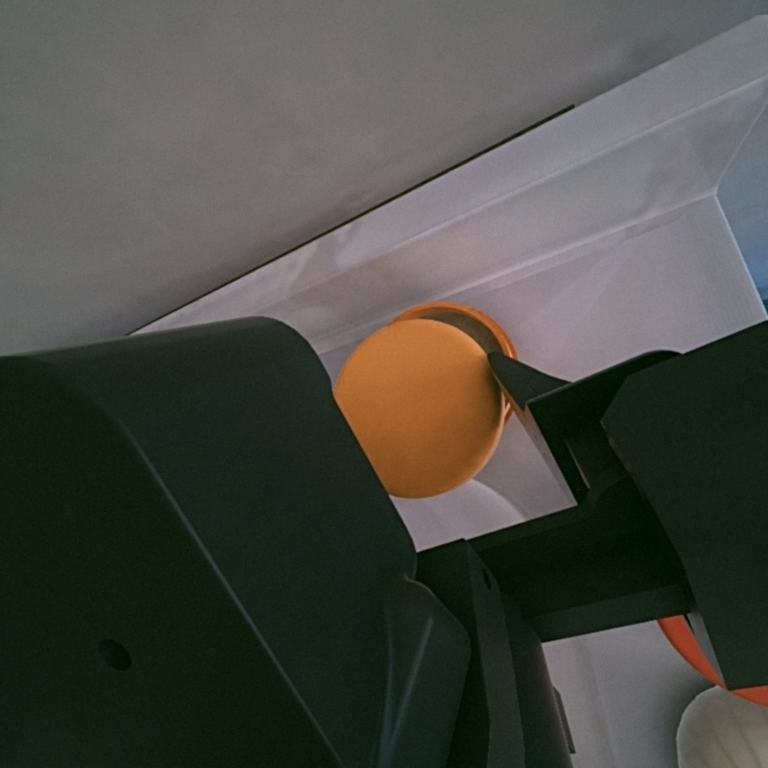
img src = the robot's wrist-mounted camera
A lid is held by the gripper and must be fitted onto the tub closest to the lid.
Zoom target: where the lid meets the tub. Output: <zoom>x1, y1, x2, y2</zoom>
<zoom>220, 180, 650, 610</zoom>
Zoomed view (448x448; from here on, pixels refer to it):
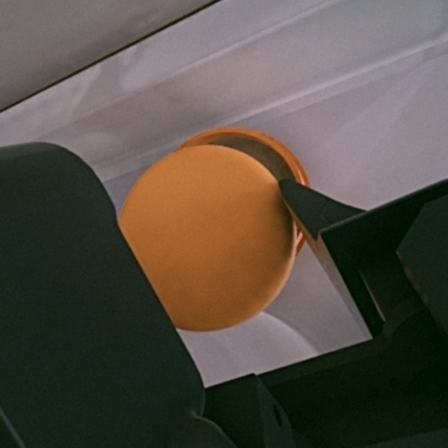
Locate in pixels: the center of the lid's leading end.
(204, 238)
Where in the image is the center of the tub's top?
(222, 205)
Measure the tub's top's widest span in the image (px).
159 px
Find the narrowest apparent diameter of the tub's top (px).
151 px
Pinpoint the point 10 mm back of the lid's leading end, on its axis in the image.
(195, 234)
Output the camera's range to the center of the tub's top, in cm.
17.3 cm
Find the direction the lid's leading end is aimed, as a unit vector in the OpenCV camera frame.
[0.43, 0.19, 0.88]
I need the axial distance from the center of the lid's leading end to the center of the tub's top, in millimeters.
7 mm
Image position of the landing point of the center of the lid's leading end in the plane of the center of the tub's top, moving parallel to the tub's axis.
(210, 238)
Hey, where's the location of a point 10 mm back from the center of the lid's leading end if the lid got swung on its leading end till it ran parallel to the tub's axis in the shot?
(196, 237)
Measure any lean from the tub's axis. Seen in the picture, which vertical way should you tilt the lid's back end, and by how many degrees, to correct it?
Down, 6°
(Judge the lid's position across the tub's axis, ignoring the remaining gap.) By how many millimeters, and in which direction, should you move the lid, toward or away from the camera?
3 mm toward the camera
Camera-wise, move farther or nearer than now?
Nearer
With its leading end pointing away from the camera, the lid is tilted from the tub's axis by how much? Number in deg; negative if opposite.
-3
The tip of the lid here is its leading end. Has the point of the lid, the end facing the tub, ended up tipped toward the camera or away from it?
Toward the camera
